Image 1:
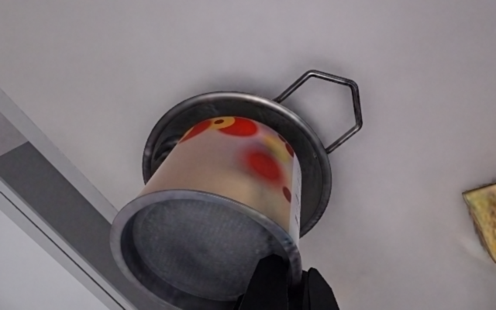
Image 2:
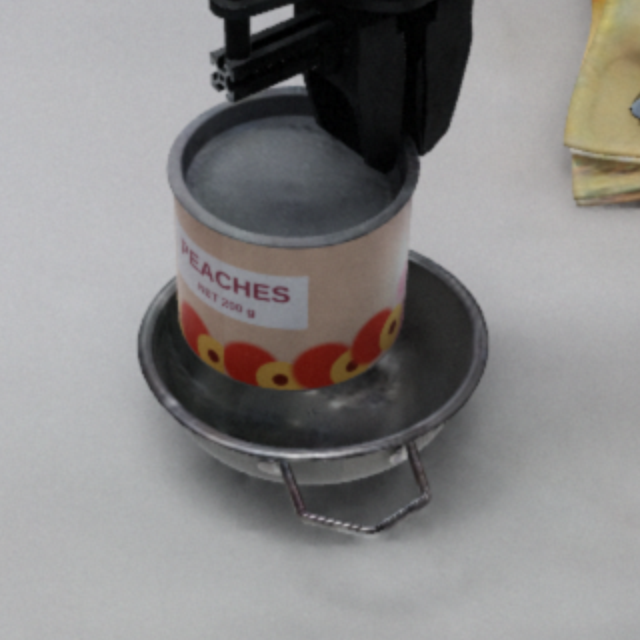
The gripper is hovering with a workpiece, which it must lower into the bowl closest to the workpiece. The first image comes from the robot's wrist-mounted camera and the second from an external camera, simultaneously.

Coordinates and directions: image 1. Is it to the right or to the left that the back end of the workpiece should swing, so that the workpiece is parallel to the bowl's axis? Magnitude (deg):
right, 1°

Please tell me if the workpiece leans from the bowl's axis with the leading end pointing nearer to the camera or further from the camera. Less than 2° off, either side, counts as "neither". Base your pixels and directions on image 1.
nearer

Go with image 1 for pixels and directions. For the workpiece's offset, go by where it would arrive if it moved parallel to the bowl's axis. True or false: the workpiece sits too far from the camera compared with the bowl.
False

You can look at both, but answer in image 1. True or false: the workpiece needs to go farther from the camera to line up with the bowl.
True
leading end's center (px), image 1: (236, 174)
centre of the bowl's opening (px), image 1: (233, 184)
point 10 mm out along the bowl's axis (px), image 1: (230, 196)
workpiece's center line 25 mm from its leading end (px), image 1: (224, 208)
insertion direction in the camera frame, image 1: [0.13, -0.47, 0.87]
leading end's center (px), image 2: (290, 312)
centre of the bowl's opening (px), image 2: (311, 337)
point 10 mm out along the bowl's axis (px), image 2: (311, 310)
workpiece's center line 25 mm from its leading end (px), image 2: (291, 247)
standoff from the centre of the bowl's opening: 3.6 mm
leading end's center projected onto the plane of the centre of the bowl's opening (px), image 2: (290, 322)
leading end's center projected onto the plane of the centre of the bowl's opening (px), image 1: (237, 170)
